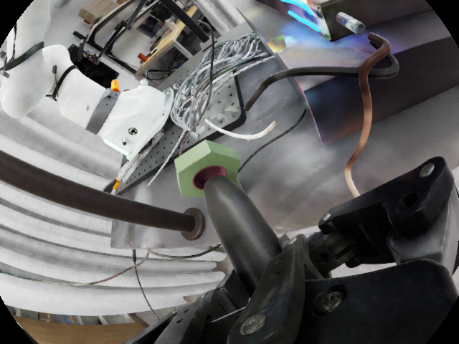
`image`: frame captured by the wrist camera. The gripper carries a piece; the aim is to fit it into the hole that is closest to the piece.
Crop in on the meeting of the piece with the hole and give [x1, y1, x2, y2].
[120, 160, 300, 340]
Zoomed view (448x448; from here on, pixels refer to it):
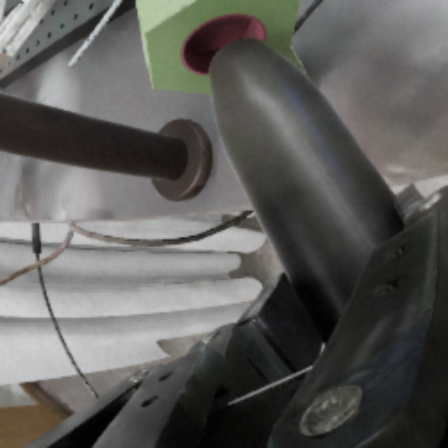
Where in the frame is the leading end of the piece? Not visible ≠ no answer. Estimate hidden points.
(238, 61)
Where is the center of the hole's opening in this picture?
(224, 46)
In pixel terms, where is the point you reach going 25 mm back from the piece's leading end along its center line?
(266, 109)
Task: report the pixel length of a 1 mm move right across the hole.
2.6
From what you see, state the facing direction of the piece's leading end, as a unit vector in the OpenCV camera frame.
[-0.43, -0.63, 0.64]
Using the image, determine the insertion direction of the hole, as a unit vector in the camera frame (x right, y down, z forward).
[-0.37, -0.71, 0.60]
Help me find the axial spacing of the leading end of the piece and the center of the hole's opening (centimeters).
0.76
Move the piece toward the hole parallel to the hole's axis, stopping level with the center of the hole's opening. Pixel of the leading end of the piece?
(232, 46)
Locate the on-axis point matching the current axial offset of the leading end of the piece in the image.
(230, 61)
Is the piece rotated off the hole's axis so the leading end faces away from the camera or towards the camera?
Away
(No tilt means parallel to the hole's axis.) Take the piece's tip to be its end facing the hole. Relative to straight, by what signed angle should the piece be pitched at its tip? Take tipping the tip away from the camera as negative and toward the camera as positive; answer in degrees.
+4.4°
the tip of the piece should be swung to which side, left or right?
right
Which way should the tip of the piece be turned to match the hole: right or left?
Right
